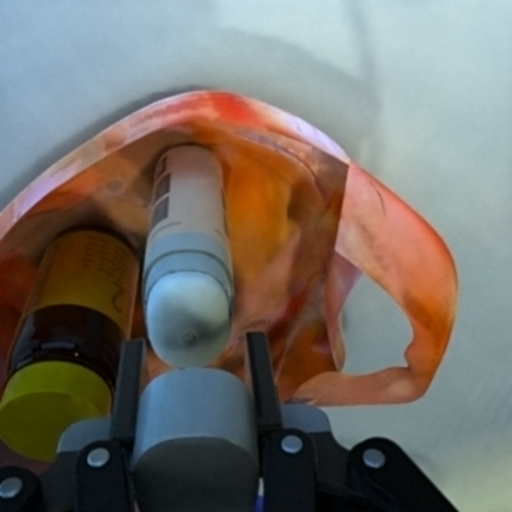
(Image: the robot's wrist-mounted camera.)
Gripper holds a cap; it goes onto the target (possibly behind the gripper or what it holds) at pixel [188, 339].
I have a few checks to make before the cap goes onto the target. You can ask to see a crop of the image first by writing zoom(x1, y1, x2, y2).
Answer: zoom(120, 272, 360, 512)
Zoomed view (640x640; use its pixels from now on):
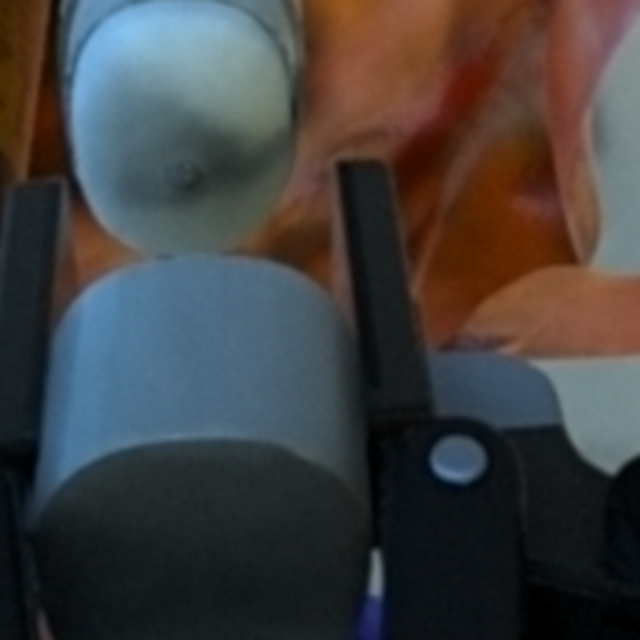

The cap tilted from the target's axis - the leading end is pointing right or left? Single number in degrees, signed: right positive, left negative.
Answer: 1

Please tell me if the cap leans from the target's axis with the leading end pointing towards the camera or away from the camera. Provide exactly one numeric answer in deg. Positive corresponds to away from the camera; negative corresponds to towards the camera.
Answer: -1

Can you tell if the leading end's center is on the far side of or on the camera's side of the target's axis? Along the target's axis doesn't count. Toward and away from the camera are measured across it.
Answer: Far side

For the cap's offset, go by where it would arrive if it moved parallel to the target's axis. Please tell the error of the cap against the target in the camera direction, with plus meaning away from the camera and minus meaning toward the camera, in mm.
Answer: +1.7 mm

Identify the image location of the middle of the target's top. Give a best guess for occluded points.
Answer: (182, 179)

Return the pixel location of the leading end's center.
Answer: (206, 403)

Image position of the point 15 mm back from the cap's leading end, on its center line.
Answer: (205, 531)

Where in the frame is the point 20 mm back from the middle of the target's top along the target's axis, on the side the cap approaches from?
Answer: (179, 305)

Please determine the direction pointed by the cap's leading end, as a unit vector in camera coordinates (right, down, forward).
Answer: [-0.07, -0.58, 0.81]

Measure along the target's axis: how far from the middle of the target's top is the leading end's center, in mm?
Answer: 31.9 mm

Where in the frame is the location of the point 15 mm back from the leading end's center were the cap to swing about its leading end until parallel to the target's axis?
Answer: (207, 529)

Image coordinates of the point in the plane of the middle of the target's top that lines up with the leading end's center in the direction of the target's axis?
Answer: (206, 190)
